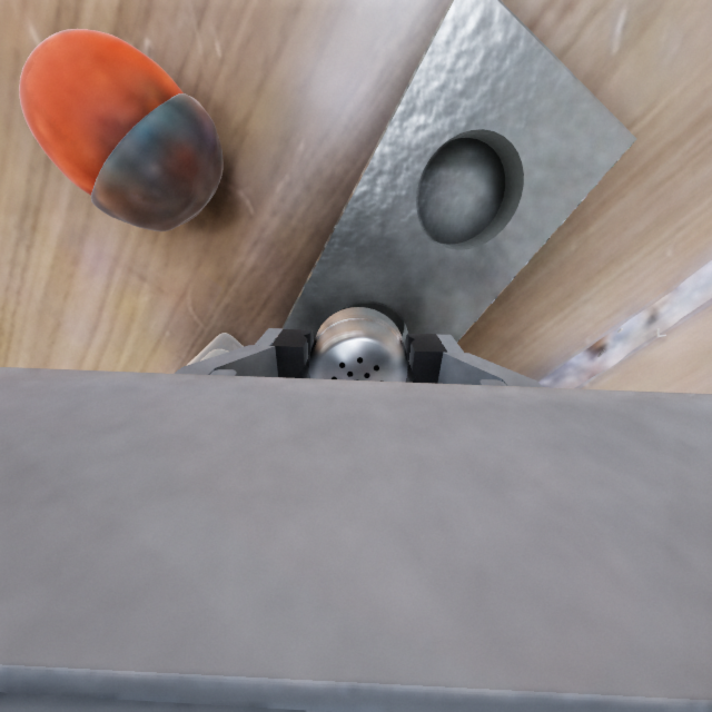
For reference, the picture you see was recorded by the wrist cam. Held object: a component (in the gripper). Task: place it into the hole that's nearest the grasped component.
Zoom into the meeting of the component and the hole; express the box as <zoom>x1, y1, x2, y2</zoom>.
<zoom>280, 230, 450, 400</zoom>
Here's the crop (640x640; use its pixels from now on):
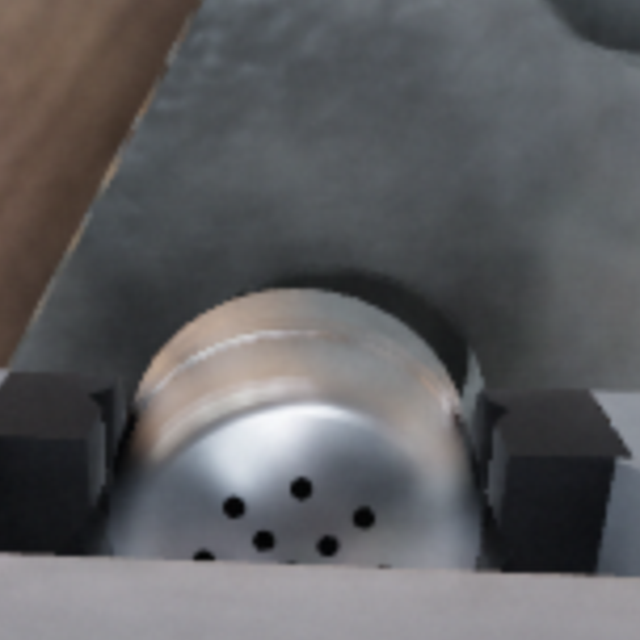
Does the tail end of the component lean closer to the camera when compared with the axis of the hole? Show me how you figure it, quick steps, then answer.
Leading end at (296, 452)
20 mm back along its center line: (293, 556)
If it were straight, that would be at (290, 569)
The difference has a component of 13.0 px closer to the camera
At about 10.25 px/mm, that's 13.0 / 10.25 = 1.3 mm
Its tail end leans asin(1.3 / 20) = 4° that way, so its leading end points farther from the camera
Final answer: yes
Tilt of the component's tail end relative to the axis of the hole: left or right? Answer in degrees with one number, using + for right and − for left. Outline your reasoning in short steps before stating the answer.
Leading end at (296, 452)
20 mm back along its center line: (293, 556)
If it were straight, that would be at (290, 569)
The difference has a component of 2.8 px right
At about 12.43 px/mm, that's 2.8 / 12.43 = 0.2 mm
Its tail end leans asin(0.2 / 20) = 1° that way, so its leading end points left
Final answer: 1
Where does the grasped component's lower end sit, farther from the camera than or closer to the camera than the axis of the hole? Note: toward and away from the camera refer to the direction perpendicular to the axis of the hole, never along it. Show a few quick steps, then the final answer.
Leading end at (296, 452), hole at (329, 412)
Gap along the axis ≈ 14.1 mm
Pushed straight in, it lands at (299, 391)
Its miss has a component of 20.9 px closer to the camera
Scale that way ≈ 8.25 px/mm
Offset = 20.9 / 8.25 = 2.5 mm
Final answer: closer
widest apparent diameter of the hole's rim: 307 px
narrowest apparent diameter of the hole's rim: 273 px
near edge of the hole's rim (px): (333, 265)
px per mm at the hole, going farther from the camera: 8.2
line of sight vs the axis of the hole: 26°
